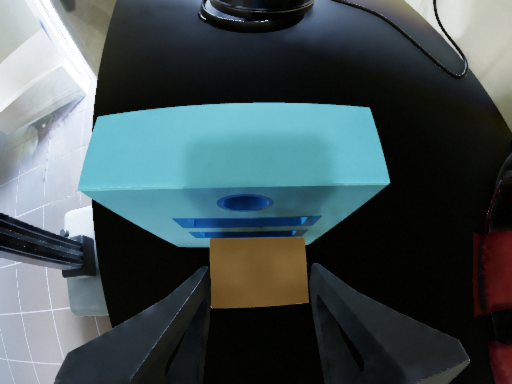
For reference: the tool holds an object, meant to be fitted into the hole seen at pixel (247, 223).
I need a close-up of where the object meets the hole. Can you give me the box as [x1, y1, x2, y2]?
[150, 144, 390, 384]
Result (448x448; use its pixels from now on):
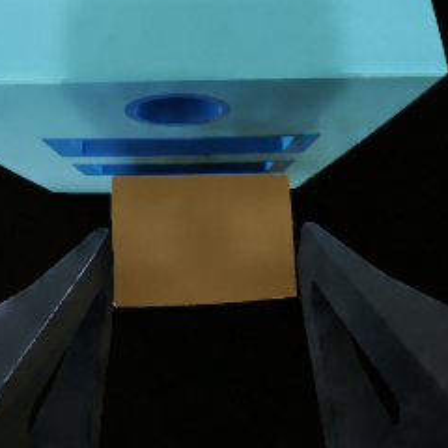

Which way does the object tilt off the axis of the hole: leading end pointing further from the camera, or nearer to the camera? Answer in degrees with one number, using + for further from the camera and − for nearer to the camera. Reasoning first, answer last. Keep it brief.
If it were straight, the object would be seen about 81° from end-on
It's seen about 81° from end-on
Its tail end leans 81 - 81 = 0°
Answer: 0

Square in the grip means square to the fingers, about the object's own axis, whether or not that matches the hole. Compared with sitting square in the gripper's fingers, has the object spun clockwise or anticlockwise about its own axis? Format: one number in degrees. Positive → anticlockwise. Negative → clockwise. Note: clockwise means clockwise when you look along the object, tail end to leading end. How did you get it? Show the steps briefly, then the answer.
Across its leading end, its midline runs from (112, 179) to (281, 176)
Square in the fingers, that would run from (113, 181) to (285, 174)
So it's rolled about 9° clockwise
Answer: -9

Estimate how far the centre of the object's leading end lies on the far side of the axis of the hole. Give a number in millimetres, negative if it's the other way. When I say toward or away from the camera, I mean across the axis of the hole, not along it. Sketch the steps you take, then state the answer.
Leading end at (199, 178), hole at (181, 147)
Gap along the axis ≈ 3.9 mm
Pushed straight in, it lands at (199, 165)
Its miss has a component of 17.8 px further from the camera
Scale that way ≈ 0.82 px/mm
Offset = 17.8 / 0.82 = 21.7 mm
Answer: +21.7

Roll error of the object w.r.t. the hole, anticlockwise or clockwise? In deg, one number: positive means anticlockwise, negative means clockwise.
-8

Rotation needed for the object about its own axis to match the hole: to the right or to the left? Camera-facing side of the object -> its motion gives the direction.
left
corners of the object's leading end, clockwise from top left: (111, 175), (289, 172), (275, 180), (112, 182)
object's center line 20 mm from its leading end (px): (202, 251)
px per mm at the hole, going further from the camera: 1.0
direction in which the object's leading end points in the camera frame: [-0.04, -0.94, 0.34]
